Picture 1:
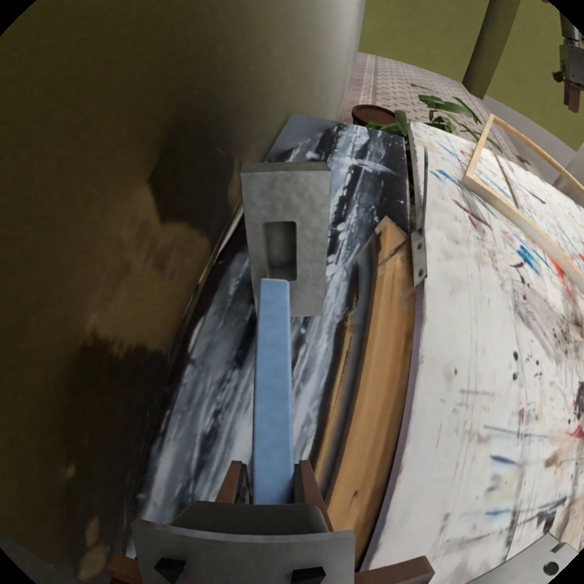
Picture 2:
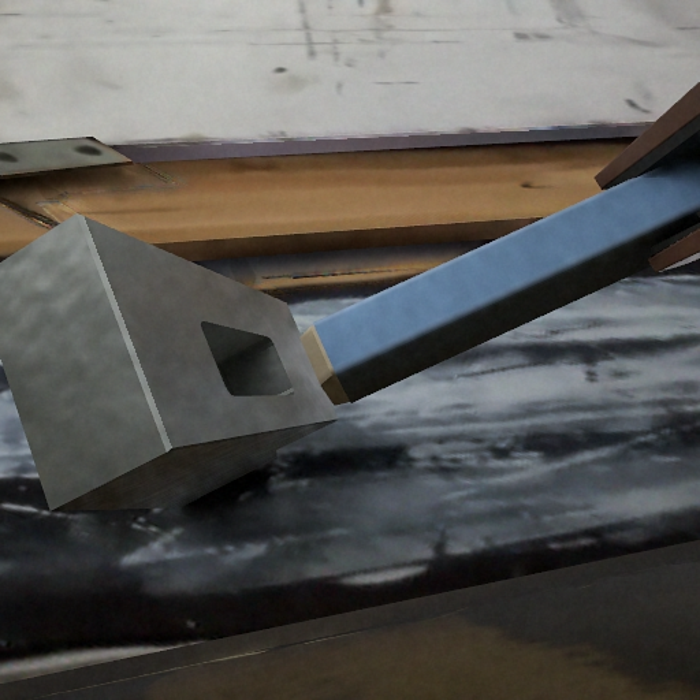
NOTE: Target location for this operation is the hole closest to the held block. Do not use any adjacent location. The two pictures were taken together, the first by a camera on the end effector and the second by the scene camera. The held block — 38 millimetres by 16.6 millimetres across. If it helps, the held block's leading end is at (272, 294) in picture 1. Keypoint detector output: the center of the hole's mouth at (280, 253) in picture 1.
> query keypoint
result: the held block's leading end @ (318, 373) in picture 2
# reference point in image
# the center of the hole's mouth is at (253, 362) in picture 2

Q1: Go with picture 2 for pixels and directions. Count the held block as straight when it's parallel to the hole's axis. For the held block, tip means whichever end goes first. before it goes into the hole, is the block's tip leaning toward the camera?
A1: yes
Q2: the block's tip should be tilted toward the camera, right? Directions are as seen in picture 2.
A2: no
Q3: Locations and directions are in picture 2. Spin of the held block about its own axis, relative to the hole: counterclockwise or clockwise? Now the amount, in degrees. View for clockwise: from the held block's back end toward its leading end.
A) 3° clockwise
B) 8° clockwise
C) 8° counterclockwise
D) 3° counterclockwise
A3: B
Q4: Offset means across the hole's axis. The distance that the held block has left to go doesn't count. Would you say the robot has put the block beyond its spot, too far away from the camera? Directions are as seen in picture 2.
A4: Yes
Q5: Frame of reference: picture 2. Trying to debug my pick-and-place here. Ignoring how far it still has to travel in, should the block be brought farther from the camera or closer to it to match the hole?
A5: Closer
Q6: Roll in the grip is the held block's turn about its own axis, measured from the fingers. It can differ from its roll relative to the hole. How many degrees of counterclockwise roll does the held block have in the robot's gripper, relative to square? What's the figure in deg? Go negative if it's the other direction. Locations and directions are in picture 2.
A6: -6
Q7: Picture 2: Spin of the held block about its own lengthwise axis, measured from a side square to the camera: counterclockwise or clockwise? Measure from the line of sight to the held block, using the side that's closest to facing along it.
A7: clockwise
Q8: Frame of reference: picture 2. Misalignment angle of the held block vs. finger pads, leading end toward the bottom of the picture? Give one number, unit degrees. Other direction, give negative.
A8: -1
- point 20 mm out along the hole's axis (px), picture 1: (280, 272)
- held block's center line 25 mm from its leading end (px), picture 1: (271, 329)
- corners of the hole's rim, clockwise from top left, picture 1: (261, 222), (296, 220), (297, 280), (266, 281)
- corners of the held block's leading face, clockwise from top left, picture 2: (297, 333), (317, 365), (335, 407), (319, 383)
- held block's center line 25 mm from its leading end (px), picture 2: (395, 338)
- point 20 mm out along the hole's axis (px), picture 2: (320, 326)
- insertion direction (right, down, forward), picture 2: [-0.87, 0.45, 0.20]
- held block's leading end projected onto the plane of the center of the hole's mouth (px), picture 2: (296, 384)
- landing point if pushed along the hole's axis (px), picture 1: (272, 286)
